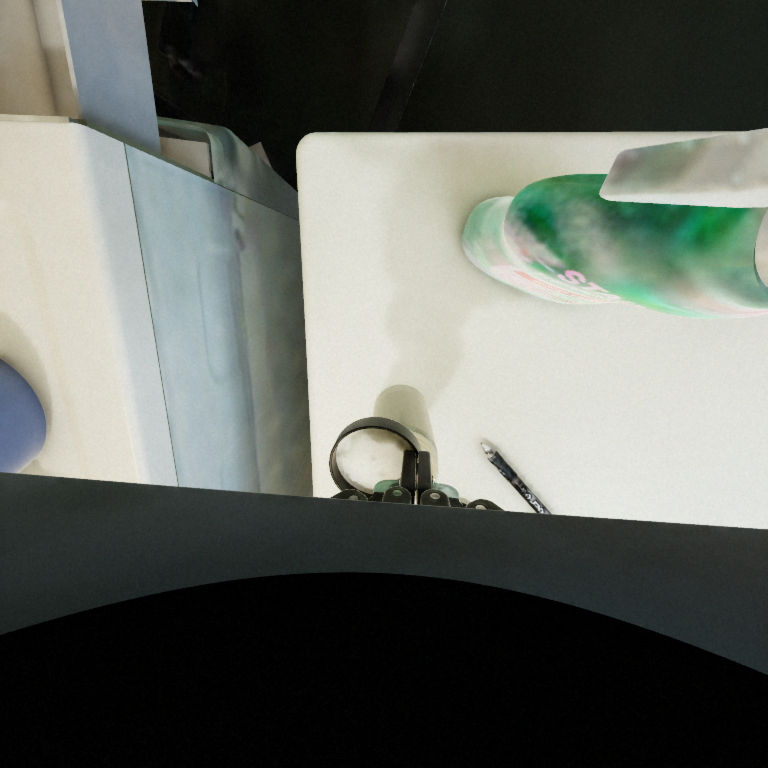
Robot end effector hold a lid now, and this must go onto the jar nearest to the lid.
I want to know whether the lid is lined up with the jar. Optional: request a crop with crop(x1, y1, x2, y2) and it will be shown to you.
crop(250, 330, 450, 530)
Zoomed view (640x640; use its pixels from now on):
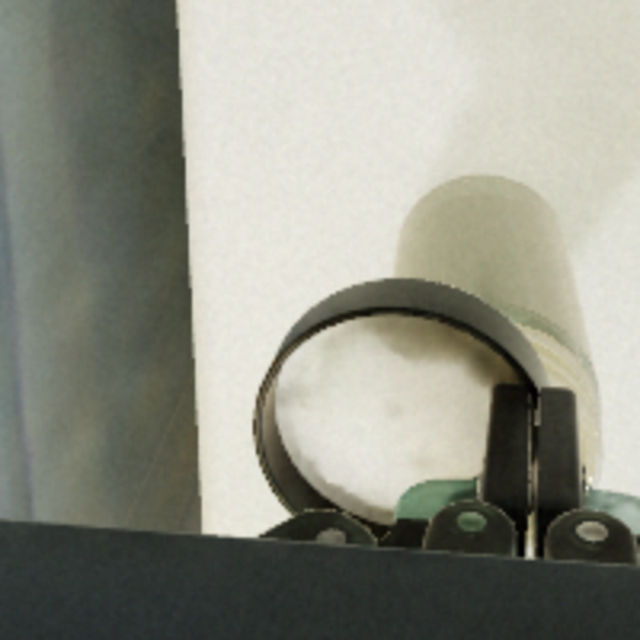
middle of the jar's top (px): (488, 461)
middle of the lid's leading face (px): (410, 404)
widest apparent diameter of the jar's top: 229 px
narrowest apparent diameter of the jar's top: 198 px
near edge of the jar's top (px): (491, 357)
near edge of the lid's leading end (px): (410, 272)
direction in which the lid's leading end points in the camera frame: [0.11, -0.31, 0.94]
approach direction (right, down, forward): [0.02, -0.31, 0.95]
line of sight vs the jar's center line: 32 degrees
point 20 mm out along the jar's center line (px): (491, 523)
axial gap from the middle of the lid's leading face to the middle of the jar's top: 8 mm
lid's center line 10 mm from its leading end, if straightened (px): (407, 433)
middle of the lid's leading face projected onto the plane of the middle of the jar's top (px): (411, 384)

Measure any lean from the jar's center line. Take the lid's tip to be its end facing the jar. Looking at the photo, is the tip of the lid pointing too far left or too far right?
It's pointing too far right.

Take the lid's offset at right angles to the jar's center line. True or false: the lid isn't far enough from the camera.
True

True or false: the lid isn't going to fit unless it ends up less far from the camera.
False

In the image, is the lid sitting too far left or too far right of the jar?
Left
